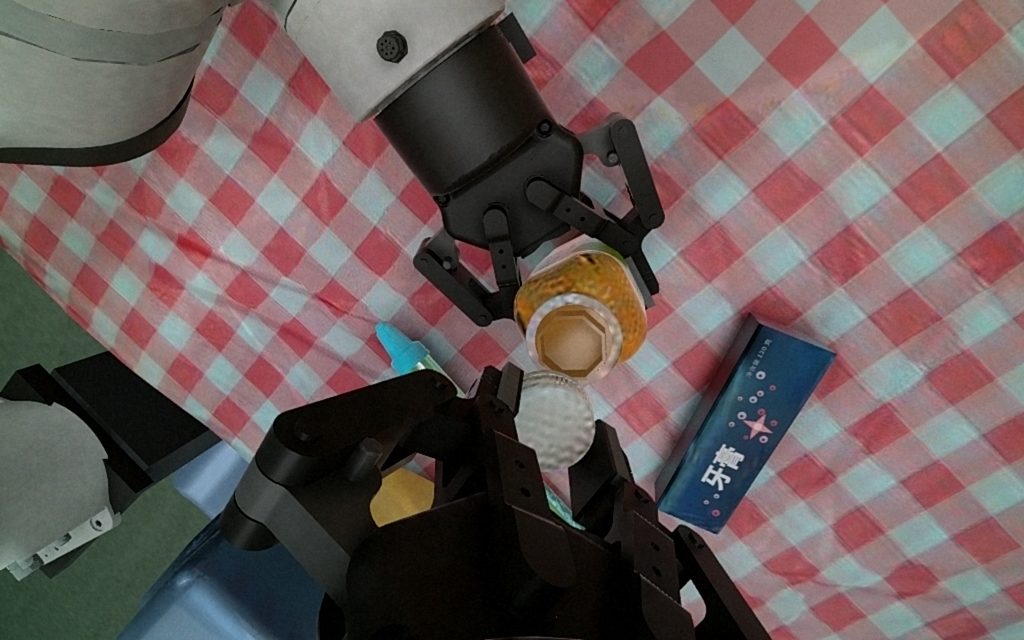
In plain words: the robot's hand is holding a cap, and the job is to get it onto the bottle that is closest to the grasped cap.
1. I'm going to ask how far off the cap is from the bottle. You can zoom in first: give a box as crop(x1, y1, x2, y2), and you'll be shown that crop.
crop(440, 310, 660, 530)
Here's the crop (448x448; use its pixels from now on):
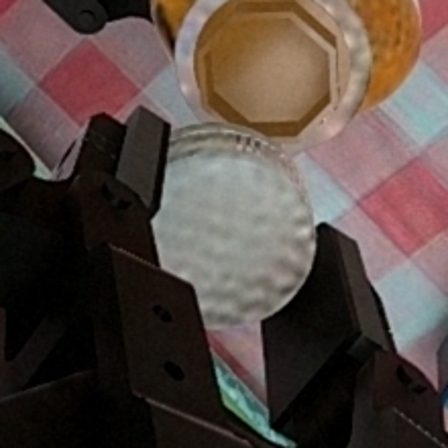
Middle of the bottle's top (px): (267, 79)
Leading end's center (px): (214, 210)
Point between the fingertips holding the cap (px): (216, 225)
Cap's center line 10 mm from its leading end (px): (215, 235)
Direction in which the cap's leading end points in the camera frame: [0.05, -0.27, 0.96]
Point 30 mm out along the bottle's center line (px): (253, 133)
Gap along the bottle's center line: 23.6 mm
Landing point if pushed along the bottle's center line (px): (229, 160)
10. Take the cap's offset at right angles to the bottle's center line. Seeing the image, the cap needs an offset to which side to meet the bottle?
The right
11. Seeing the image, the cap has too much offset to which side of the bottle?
The left
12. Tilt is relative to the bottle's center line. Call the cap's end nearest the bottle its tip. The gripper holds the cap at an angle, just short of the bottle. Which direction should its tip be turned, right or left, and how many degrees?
Right, 7.9 degrees
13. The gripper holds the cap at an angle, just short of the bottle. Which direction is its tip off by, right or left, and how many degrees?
Left, 7.9 degrees
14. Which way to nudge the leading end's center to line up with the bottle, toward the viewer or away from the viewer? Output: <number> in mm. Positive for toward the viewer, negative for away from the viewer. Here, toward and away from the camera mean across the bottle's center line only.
19.7
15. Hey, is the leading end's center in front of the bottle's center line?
No
